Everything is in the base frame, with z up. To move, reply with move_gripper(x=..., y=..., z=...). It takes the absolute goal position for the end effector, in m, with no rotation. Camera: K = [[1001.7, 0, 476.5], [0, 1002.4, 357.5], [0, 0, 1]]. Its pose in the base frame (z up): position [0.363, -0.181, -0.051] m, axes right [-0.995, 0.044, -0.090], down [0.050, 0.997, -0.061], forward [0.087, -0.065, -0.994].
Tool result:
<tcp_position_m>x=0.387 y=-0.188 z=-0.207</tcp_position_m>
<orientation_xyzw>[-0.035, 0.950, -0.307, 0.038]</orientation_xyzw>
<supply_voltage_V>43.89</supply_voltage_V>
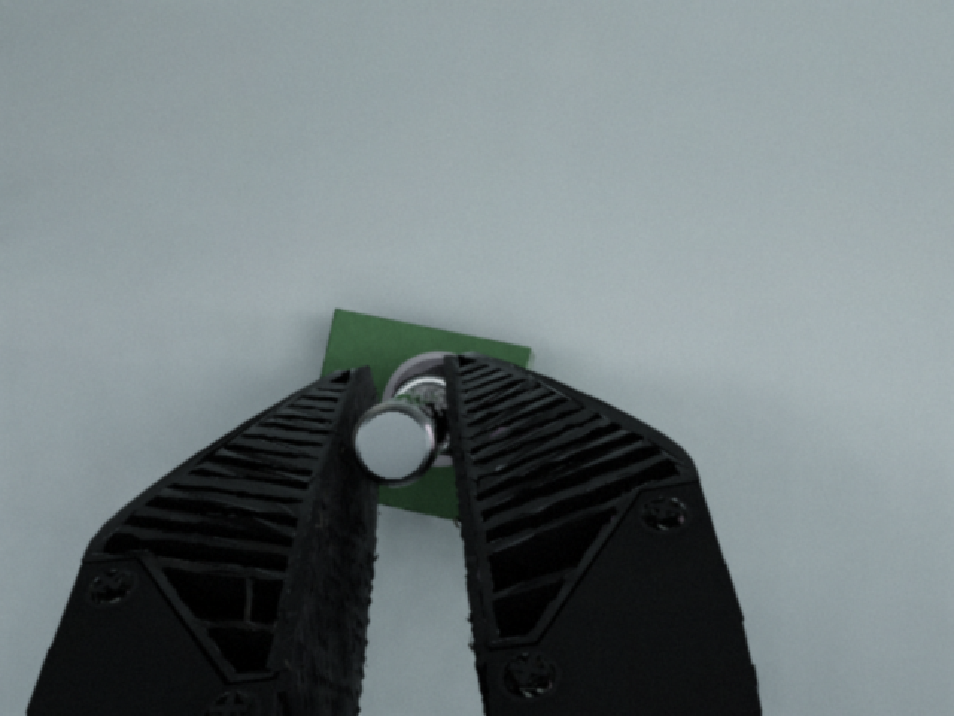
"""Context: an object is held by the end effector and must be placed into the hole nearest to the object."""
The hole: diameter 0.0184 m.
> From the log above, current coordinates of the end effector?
x=0.387 y=-0.188 z=-0.207

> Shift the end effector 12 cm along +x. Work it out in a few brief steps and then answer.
Now at x=0.387 y=-0.188 z=-0.207
Move by x=0.120 y=0.000 z=0.000
x: 0.387 + 0.120 = 0.507
y: -0.188 + 0.000 = -0.188
z: -0.207 + 0.000 = -0.207
=> move_gripper(x=0.507, y=-0.188, z=-0.207)
